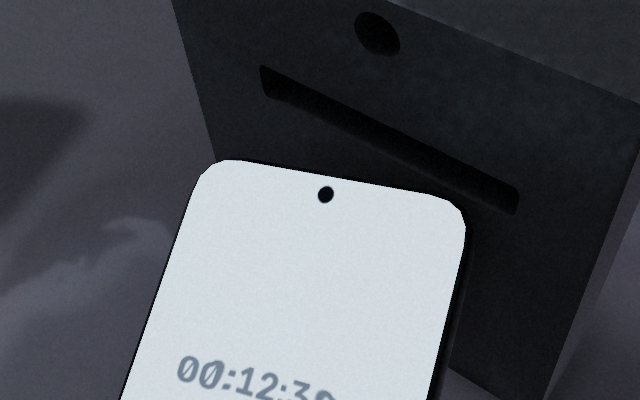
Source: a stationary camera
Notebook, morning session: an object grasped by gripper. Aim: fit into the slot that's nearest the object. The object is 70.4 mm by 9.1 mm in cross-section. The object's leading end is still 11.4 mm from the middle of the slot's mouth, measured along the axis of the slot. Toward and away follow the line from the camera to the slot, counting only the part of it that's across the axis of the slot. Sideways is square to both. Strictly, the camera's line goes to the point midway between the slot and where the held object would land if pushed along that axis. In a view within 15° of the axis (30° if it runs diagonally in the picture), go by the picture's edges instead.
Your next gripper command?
Tilt the object's rear end 24° to the left and 10° toward the viewer, pivoting on its leading end. Roll it 4° clockwise, as seen from its rear end. Move the object 7.5 mm toward the viewer. Then guide it straight in.
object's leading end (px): (338, 178)
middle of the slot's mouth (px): (378, 137)
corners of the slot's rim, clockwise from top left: (257, 62), (520, 190), (514, 221), (263, 94)
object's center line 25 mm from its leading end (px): (308, 277)
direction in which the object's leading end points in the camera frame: [0.28, -0.93, 0.26]
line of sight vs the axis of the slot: 57°
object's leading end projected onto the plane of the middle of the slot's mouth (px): (365, 147)
